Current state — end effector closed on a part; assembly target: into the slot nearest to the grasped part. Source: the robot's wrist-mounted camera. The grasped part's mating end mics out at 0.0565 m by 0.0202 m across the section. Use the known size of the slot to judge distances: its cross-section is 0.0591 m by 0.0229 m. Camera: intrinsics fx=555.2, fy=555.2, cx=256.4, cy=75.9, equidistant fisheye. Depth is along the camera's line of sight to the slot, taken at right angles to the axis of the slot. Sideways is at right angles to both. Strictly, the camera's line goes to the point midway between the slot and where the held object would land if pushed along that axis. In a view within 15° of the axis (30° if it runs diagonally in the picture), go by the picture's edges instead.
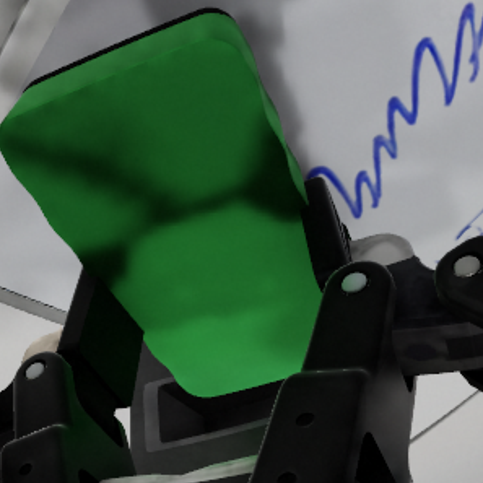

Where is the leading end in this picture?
[278, 355]

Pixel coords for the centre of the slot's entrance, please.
[236, 394]

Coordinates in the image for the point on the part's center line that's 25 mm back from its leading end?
[247, 308]

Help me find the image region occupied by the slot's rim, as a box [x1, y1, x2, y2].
[157, 337, 329, 444]

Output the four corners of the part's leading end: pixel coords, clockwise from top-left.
[203, 351], [348, 307], [362, 356], [204, 401]

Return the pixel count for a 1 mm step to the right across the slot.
3.0

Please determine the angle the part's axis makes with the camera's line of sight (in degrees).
39

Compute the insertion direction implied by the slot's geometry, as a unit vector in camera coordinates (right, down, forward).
[0.41, 0.75, 0.52]

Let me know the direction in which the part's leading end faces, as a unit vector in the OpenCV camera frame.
[0.36, 0.84, 0.41]

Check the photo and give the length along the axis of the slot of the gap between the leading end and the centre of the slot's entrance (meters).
0.0099

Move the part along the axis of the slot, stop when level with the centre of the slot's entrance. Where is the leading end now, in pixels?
[289, 367]

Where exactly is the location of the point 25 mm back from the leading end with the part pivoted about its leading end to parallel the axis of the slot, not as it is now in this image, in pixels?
[242, 320]

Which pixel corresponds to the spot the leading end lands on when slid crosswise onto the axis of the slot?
[222, 383]

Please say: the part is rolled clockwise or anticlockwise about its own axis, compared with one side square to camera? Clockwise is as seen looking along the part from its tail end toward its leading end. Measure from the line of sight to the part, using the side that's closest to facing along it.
Clockwise

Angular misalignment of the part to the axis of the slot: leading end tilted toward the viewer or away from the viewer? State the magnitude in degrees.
4° toward

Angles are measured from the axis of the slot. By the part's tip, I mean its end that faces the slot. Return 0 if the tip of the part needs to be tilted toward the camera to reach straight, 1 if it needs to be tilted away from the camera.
1

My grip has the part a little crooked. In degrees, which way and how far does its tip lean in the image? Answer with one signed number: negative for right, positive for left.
8°

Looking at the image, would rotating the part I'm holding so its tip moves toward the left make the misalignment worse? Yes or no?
Yes
